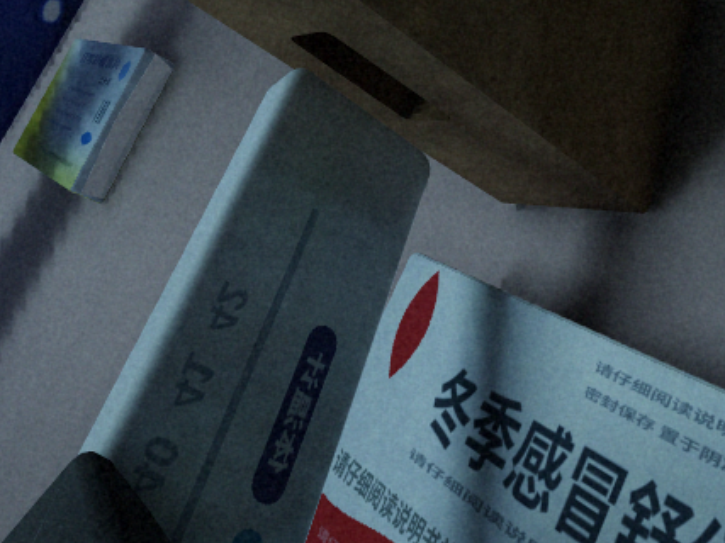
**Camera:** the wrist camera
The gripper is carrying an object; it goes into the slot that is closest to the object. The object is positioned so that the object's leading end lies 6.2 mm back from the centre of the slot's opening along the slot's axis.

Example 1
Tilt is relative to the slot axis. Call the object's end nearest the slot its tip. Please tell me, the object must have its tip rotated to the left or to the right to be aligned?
To the left.

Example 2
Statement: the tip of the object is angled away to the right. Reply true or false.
true

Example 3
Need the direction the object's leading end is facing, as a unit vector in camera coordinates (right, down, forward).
[0.27, -0.73, 0.62]

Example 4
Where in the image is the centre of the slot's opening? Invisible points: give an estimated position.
[370, 79]

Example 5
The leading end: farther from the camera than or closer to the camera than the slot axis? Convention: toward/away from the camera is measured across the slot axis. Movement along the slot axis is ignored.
Farther

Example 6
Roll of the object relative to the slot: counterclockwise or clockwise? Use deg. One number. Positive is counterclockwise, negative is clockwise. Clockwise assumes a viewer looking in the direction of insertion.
12

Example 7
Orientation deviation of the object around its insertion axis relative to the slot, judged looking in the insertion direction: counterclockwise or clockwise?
counterclockwise

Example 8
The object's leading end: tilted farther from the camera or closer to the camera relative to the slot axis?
Farther

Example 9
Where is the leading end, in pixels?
[355, 120]

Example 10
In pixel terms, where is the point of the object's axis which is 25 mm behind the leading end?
[300, 250]

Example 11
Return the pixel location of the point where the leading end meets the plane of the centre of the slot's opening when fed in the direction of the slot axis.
[367, 86]

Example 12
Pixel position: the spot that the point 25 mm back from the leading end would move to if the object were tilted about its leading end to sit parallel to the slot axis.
[301, 267]
